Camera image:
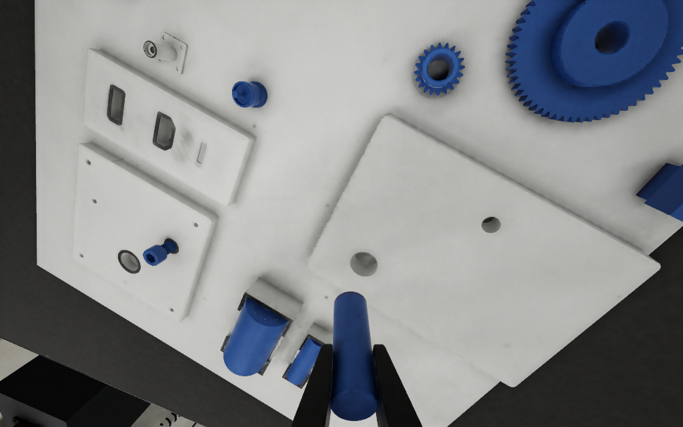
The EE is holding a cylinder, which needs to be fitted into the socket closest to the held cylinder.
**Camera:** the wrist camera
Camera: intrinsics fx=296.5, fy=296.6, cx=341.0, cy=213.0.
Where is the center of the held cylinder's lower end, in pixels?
[350, 303]
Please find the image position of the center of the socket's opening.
[363, 264]
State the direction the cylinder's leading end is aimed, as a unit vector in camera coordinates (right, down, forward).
[0.00, -0.40, 0.92]
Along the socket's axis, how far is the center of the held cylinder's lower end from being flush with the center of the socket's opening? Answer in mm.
38 mm
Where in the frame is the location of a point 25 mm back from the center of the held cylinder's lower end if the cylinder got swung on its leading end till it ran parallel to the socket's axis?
[337, 341]
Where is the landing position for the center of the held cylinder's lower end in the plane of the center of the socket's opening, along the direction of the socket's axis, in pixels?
[364, 264]
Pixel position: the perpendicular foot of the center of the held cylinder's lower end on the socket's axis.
[349, 303]
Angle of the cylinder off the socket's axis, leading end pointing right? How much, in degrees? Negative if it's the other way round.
-15
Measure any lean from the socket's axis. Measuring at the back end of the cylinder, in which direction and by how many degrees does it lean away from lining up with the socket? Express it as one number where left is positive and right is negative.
-15°
